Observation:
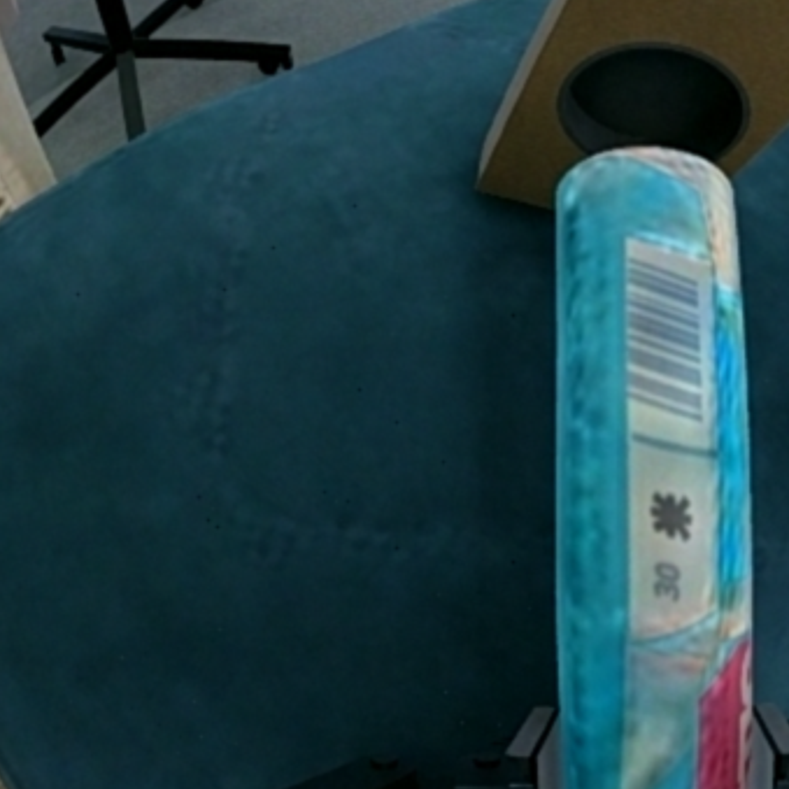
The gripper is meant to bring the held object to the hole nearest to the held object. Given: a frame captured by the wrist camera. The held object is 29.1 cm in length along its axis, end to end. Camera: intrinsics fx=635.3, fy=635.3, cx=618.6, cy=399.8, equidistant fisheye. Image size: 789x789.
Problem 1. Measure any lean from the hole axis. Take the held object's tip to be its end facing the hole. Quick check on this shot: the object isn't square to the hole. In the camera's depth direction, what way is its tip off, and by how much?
Toward the camera, 7.9°

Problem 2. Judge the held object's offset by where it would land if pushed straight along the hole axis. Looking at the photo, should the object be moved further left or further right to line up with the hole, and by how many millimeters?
Further right, 2.3 mm

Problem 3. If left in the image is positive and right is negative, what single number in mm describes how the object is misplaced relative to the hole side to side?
+2.3 mm

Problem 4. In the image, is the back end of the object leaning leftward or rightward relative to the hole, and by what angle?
Rightward, 2.1°

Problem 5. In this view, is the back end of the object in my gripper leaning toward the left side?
No

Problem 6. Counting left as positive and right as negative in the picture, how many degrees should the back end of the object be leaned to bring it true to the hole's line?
2.1°
